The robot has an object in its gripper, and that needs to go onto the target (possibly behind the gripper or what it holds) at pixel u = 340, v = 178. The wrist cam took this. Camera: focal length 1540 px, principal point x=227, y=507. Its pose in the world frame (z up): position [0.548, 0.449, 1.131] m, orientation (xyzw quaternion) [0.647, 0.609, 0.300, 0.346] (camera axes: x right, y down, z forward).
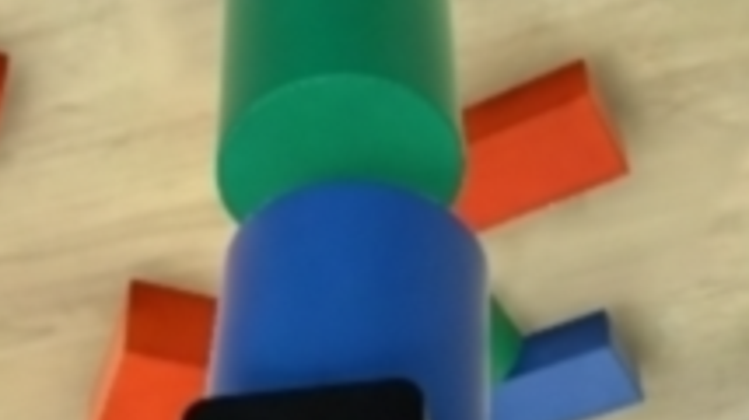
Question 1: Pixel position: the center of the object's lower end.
x=355, y=276
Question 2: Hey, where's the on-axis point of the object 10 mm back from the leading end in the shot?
x=350, y=344
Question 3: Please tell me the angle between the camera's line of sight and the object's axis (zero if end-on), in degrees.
46.7°
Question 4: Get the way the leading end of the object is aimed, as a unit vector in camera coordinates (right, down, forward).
[0.10, -0.82, 0.56]
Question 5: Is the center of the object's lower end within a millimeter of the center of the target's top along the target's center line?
No
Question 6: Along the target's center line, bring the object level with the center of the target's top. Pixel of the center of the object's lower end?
x=353, y=174
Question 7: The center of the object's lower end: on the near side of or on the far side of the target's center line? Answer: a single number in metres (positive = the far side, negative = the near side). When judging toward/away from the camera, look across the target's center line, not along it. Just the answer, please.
-0.001
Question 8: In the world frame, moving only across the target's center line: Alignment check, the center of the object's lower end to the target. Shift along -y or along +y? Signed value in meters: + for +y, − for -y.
-0.002
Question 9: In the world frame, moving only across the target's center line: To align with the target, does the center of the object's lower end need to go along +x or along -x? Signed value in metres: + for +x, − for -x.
0.001
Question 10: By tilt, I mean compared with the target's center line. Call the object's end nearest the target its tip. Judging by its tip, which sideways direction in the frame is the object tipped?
Right
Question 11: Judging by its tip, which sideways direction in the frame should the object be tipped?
Left
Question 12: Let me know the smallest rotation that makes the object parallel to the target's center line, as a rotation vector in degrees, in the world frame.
[-4, -1, 0]
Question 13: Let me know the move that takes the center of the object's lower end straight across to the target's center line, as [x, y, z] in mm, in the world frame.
[0.5, -1.6, 0.0]
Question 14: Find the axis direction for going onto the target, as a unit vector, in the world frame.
[0.00, 0.00, -1.00]
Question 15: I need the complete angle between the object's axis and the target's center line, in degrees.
4.0°
